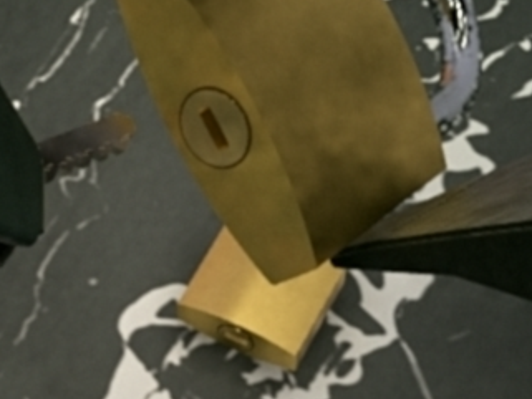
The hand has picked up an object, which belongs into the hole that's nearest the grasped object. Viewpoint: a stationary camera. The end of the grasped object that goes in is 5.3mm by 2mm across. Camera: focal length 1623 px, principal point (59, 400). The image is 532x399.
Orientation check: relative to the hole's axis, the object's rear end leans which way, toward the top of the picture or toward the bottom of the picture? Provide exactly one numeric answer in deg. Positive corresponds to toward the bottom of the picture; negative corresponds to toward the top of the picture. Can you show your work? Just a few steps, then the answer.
Leading end at (129, 123)
10 mm back along its center line: (81, 143)
If it were straight, that would be at (84, 150)
The difference has a component of 8.0 px toward the top of the picture
At about 7.76 px/mm, that's 8.0 / 7.76 = 1.0 mm
Its rear end leans asin(1.0 / 10) = 6° that way, so its leading end points toward the bottom of the picture
Answer: -6
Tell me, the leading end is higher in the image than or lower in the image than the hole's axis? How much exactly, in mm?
6.4 mm higher
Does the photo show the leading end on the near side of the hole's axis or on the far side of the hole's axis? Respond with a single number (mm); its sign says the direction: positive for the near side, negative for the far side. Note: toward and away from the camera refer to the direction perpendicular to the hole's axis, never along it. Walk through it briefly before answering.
Leading end at (129, 123), hole at (214, 128)
Gap along the axis ≈ 10.8 mm
Pushed straight in, it lands at (175, 96)
Its miss has a component of 17.1 px to the far side
Scale that way ≈ 5.61 px/mm
Offset = 17.1 / 5.61 = 3.0 mm
Answer: -3.0
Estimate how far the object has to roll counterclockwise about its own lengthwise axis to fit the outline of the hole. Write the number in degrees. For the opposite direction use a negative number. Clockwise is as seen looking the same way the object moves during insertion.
-2
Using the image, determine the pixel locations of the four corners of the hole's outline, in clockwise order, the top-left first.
(197, 111), (209, 105), (231, 145), (219, 151)
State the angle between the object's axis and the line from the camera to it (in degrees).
43
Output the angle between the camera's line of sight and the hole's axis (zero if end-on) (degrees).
40
